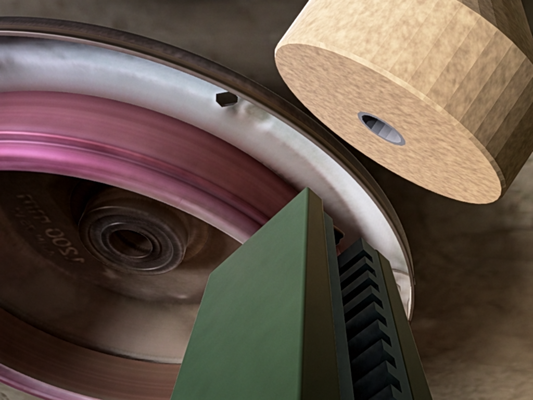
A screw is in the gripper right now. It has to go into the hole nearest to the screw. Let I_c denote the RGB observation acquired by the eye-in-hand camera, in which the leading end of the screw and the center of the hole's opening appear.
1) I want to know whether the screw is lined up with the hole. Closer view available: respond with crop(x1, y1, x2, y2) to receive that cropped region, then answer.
crop(300, 50, 500, 250)
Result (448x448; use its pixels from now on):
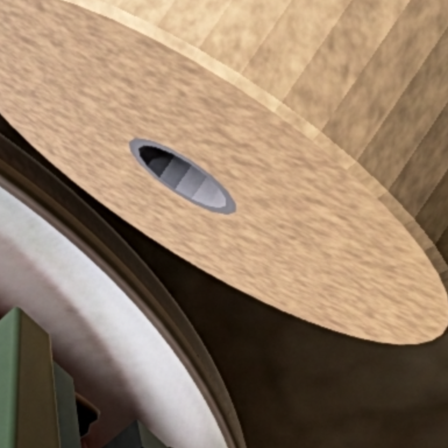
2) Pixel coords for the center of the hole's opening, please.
(181, 176)
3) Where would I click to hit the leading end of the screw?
(77, 395)
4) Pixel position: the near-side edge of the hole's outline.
(190, 163)
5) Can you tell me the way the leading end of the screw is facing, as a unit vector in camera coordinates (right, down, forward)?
[0.59, -0.81, 0.03]
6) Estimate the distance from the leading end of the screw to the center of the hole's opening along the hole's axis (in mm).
18
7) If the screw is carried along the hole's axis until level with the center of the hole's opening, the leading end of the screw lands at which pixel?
(207, 204)
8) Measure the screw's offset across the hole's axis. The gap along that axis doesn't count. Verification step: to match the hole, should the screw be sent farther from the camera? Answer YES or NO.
NO
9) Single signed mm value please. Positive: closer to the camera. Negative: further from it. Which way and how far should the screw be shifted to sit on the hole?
2
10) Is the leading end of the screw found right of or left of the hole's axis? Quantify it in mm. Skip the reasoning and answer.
3 mm right
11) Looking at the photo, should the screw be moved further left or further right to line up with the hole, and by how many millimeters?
Further left, 3 mm
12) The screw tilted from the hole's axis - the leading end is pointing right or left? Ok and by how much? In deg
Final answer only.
2° right
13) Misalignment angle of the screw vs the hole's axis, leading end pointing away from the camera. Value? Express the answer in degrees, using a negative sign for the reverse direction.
-2
